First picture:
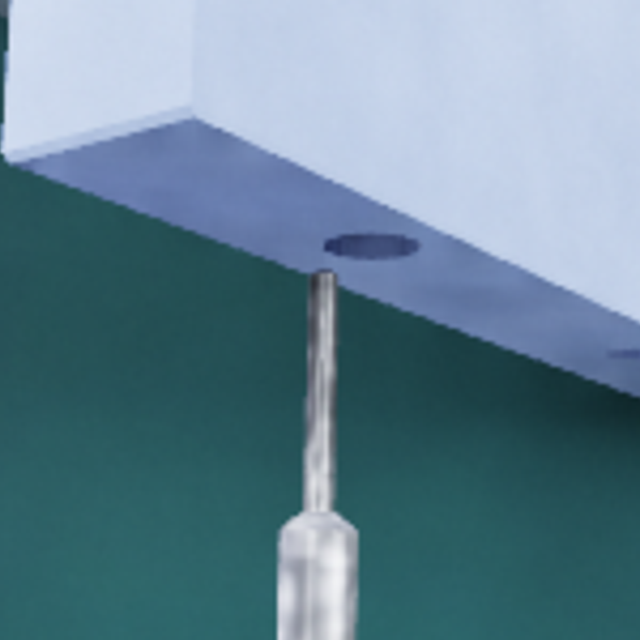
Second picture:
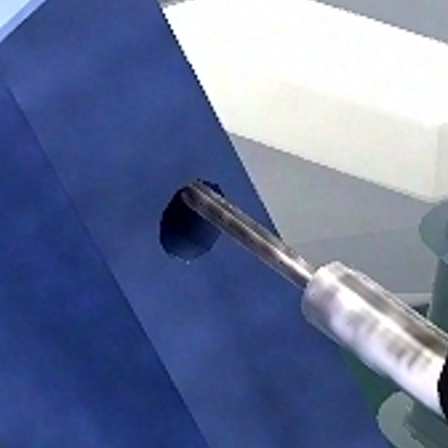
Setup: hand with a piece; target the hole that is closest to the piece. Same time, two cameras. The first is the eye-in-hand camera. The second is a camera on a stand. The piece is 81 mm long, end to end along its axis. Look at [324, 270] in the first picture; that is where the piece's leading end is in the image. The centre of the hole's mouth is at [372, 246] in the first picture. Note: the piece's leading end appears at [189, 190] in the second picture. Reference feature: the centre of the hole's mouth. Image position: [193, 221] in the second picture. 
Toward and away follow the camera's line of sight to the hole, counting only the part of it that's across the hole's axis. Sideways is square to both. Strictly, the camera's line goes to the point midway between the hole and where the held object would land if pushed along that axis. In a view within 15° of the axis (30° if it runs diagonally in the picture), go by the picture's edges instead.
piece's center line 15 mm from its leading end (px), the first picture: [319, 473]
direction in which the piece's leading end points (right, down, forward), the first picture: [0.02, -1.00, 0.08]
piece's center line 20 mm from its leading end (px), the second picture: [335, 297]
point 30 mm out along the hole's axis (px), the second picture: [423, 340]
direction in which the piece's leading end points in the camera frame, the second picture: [-0.52, -0.44, 0.73]
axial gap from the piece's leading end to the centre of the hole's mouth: 3.2 mm
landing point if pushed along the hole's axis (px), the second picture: [166, 178]
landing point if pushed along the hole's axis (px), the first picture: [324, 229]

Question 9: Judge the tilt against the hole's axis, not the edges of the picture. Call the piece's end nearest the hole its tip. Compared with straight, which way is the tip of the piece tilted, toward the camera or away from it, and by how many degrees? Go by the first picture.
Toward the camera, 8°

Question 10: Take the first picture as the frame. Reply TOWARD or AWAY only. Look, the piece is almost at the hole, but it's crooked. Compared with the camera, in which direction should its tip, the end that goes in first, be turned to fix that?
AWAY

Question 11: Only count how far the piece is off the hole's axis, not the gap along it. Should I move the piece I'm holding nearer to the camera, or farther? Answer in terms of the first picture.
I should move it farther.

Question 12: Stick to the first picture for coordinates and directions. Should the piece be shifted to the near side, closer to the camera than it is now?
No

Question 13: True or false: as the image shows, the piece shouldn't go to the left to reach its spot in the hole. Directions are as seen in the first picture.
True

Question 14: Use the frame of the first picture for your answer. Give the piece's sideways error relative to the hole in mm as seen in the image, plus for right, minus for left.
-3.6 mm

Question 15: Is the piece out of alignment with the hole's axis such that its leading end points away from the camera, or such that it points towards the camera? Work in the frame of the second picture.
towards

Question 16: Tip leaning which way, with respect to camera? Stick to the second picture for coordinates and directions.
Toward the camera.

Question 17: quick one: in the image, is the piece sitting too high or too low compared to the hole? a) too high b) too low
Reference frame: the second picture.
a

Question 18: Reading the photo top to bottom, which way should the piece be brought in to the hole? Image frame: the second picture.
Toward the bottom
